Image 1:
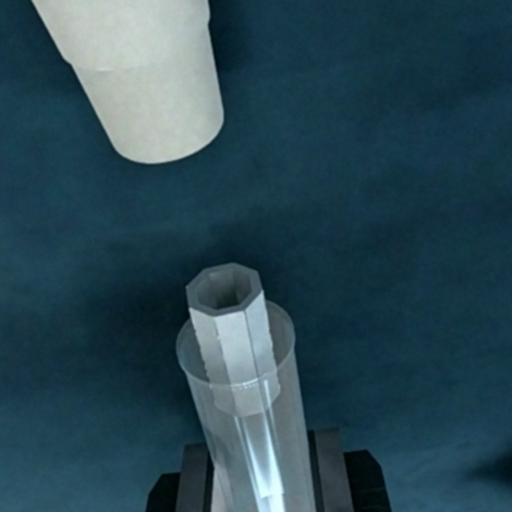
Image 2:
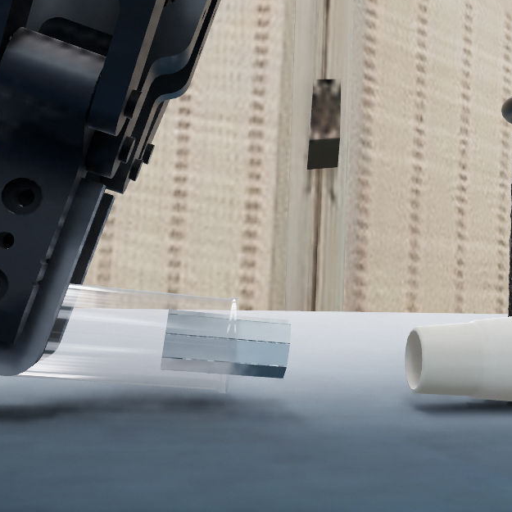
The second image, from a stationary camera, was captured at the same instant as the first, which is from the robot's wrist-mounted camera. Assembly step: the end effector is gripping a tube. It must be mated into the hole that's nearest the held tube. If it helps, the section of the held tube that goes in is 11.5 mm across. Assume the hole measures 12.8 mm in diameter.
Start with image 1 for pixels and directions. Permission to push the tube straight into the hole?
Not yet. Swing the tube's back end 4.4° to the right and 3.8° further from the camera, pivoting on its leading end. Shift the tube 2.7 mm further from the camera. Then slide it straight in.
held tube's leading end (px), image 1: (223, 288)
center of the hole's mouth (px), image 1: (169, 130)
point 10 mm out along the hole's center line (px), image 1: (189, 188)
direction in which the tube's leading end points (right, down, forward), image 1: [-0.09, -0.75, -0.65]
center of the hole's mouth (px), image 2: (413, 359)
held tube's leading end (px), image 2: (286, 349)
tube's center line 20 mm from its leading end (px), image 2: (187, 341)
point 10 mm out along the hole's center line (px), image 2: (369, 360)
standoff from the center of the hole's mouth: 28.3 mm
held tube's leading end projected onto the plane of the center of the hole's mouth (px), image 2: (414, 348)
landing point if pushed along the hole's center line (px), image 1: (173, 140)

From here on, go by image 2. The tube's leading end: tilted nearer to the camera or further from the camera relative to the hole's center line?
nearer

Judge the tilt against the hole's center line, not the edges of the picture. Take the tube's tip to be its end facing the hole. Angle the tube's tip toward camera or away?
away
